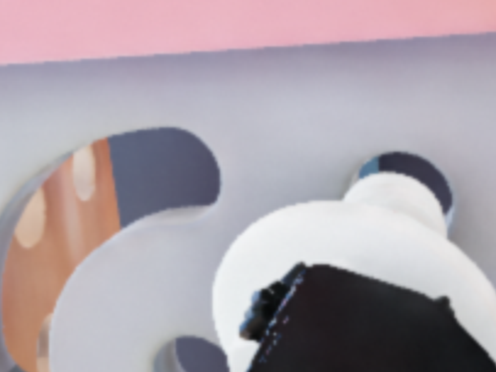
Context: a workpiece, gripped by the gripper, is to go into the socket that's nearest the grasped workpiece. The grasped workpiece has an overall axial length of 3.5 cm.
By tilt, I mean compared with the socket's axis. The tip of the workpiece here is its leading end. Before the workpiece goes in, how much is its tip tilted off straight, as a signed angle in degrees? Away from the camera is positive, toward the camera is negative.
-14°

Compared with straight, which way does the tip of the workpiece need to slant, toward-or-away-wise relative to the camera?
Away from the camera
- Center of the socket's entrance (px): (399, 204)
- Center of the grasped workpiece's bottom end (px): (396, 209)
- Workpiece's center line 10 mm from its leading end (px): (381, 252)
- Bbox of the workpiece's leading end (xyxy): [349, 167, 444, 249]
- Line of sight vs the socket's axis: 21°
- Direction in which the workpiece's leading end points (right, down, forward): [0.28, -0.41, 0.87]
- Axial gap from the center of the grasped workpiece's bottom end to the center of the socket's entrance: 3.0 mm
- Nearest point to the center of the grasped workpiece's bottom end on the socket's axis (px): (396, 211)
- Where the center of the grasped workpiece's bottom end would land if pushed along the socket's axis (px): (398, 202)
